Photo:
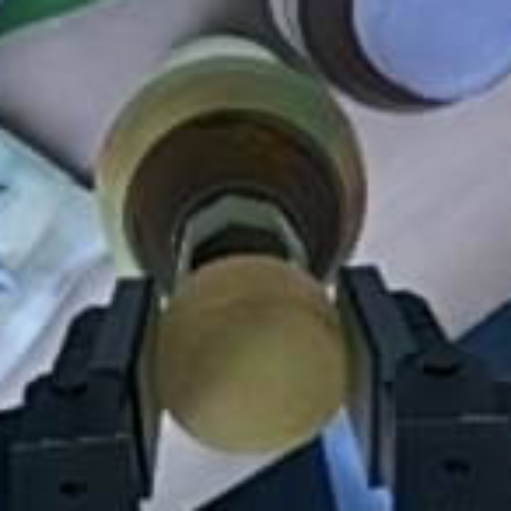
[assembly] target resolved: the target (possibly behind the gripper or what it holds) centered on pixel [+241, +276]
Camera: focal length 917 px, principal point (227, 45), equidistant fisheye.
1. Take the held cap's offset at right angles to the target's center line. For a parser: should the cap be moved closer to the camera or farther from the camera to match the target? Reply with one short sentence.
It should be moved closer to the camera.

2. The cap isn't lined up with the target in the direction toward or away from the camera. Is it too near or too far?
Too far

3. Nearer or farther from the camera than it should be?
farther
